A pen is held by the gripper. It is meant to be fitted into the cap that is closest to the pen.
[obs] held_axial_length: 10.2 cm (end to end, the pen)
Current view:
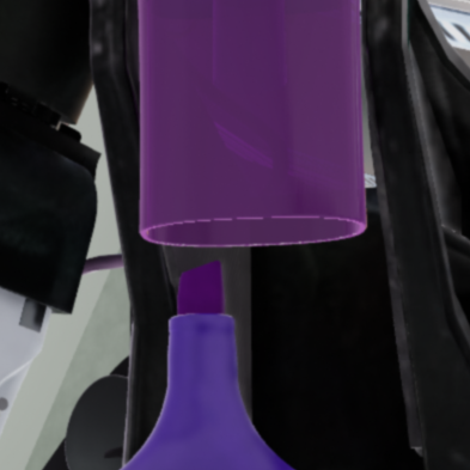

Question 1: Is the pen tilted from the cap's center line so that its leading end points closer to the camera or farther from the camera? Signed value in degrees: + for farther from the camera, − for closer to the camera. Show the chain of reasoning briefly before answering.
If it were straight, the pen would be seen about 79° from end-on
It's seen about 80° from end-on
Its rear end leans 80 - 79 = 1° farther from the camera, so its leading end points closer to the camera
Final answer: -1
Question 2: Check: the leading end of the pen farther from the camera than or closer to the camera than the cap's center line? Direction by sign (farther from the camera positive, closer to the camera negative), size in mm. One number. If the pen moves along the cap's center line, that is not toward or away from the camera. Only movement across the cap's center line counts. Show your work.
Leading end at (201, 261), cap at (252, 232)
Gap along the axis ≈ 3.8 mm
Pushed straight in, it lands at (200, 228)
Its miss has a component of 5.1 px closer to the camera
Scale that way ≈ 1.79 px/mm
Offset = 5.1 / 1.79 = 2.8 mm
Final answer: -2.8
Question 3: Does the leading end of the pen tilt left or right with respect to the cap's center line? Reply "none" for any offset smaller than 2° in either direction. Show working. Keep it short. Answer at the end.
Leading end at (201, 261)
20 mm back along its center line: (204, 432)
If it were straight, that would be at (204, 432)
The difference has a component of 0.4 px right
At about 8.54 px/mm, that's 0.4 / 8.54 = 0.0 mm
Its rear end leans asin(0.0 / 20) = 0° that way
Final answer: none
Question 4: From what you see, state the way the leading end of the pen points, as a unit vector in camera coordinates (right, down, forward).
[-0.02, -1.00, 0.00]
